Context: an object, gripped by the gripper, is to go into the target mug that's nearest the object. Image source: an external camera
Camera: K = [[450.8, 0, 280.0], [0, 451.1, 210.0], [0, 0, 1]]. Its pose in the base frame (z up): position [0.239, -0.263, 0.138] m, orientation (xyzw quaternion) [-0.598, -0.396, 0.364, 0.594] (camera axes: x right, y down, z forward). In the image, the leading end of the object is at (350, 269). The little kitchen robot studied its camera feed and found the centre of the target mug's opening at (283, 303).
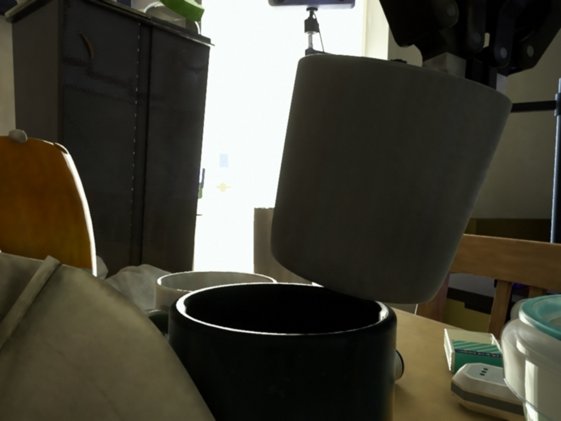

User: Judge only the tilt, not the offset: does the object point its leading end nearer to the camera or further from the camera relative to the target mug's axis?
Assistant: further

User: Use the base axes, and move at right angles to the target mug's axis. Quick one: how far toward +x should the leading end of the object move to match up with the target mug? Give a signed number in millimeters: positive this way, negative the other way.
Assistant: -2.1

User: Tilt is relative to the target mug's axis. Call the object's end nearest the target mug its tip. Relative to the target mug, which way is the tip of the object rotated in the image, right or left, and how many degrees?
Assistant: Left, 12 degrees

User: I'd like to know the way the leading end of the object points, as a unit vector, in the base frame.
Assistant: [-0.21, -0.12, -0.97]

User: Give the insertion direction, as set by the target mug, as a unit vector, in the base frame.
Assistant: [0.00, 0.00, -1.00]

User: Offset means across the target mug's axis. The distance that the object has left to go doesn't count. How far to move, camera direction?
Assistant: 14.5 mm toward the camera.

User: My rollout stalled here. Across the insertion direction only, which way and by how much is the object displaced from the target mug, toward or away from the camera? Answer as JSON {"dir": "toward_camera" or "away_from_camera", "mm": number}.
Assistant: {"dir": "away_from_camera", "mm": 14.5}

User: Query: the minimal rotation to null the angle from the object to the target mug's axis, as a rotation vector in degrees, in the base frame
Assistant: [7, -12, 0]

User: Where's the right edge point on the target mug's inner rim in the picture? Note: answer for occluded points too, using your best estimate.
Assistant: (384, 309)

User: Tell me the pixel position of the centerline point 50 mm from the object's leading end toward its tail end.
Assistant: (379, 162)

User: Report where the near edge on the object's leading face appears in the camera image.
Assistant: (354, 297)

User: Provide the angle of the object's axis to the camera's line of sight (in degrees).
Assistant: 75°

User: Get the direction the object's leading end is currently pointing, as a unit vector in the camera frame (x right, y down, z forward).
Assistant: [-0.23, 0.96, 0.17]

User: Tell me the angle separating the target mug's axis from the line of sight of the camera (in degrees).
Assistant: 77°

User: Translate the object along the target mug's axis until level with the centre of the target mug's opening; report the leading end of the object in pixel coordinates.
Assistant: (349, 299)
